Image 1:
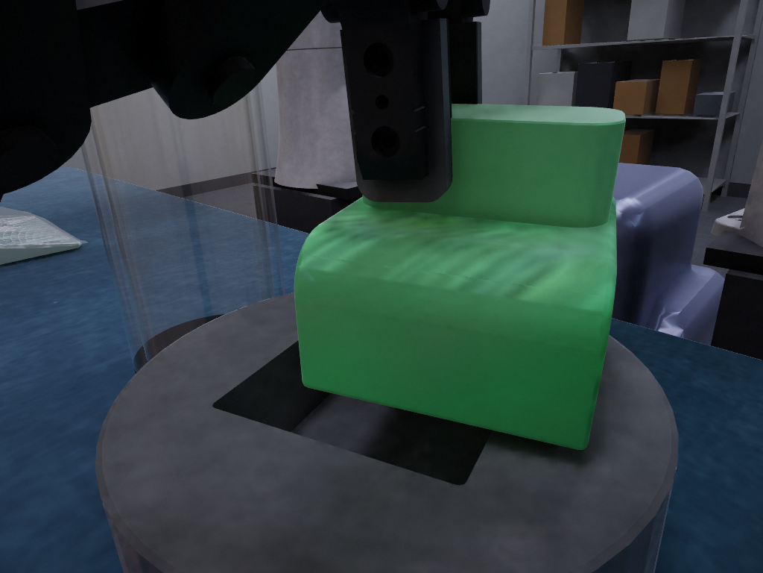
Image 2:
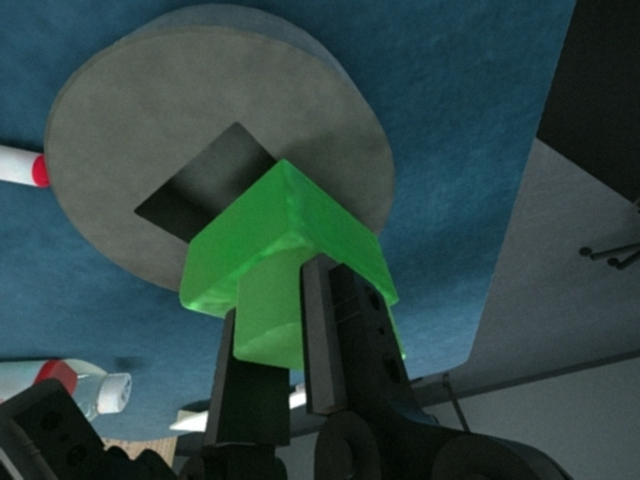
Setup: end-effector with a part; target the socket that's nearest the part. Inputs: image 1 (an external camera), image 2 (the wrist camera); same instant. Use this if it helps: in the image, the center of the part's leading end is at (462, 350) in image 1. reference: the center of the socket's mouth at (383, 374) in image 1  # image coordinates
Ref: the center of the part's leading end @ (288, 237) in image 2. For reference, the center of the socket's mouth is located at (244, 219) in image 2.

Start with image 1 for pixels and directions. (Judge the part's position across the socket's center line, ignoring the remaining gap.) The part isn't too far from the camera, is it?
Yes, it is.
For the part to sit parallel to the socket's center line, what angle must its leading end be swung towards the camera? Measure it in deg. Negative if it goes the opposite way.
3
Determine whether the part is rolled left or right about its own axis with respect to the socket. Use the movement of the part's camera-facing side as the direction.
right
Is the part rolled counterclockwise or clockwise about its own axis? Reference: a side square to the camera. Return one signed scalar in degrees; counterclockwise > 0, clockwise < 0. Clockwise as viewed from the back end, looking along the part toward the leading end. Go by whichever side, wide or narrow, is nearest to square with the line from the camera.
-12
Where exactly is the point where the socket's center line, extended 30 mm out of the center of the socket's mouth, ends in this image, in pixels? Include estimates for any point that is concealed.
(379, 269)
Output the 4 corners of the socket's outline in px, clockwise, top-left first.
(209, 406), (338, 310), (534, 346), (463, 487)
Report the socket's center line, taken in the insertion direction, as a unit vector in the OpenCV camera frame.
[0.04, 0.93, 0.38]
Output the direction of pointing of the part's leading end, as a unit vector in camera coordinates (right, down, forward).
[0.02, 0.91, 0.42]
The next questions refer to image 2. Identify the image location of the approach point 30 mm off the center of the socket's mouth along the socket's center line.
(240, 271)
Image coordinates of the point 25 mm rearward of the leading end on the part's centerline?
(292, 282)
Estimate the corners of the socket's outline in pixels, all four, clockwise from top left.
(131, 211), (236, 119), (338, 225), (249, 278)
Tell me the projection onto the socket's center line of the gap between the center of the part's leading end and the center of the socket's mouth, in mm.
5.8
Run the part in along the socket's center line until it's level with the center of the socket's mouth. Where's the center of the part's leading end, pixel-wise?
(288, 229)
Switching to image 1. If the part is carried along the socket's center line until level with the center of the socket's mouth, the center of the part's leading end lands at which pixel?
(462, 369)
